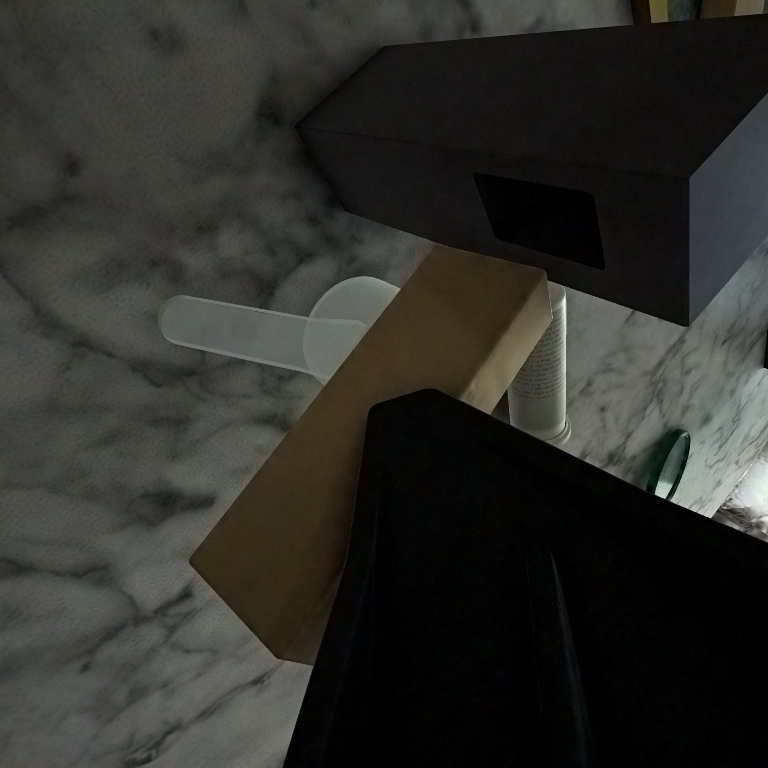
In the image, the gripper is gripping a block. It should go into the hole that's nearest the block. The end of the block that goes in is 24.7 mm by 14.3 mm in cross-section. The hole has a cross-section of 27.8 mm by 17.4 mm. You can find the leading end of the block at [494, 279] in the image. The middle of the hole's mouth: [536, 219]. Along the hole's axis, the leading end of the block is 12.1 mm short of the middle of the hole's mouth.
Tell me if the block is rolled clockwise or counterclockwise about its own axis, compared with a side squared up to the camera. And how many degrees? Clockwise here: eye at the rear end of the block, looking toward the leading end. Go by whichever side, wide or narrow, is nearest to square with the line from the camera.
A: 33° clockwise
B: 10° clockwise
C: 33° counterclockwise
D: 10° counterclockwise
C

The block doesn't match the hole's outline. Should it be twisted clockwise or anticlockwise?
anticlockwise

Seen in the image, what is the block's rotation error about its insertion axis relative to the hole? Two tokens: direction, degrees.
clockwise 6

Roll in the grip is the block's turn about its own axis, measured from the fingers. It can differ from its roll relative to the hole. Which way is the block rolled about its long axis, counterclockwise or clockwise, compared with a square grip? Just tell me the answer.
Clockwise

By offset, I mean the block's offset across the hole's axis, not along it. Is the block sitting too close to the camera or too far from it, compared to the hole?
Too far

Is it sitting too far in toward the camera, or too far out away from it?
Too far out away from it

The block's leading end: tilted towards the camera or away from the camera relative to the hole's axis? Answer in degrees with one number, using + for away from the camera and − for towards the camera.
7

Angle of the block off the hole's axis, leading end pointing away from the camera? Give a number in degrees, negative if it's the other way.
7

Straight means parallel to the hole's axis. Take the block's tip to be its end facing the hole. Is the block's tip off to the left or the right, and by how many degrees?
The left, 7°
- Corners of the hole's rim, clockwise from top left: [471, 171], [593, 193], [606, 271], [495, 238]
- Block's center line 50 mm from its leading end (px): [345, 487]
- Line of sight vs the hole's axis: 57°
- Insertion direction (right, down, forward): [0.69, -0.71, 0.15]
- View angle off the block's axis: 58°
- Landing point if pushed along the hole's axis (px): [533, 239]
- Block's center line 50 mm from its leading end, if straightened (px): [317, 463]
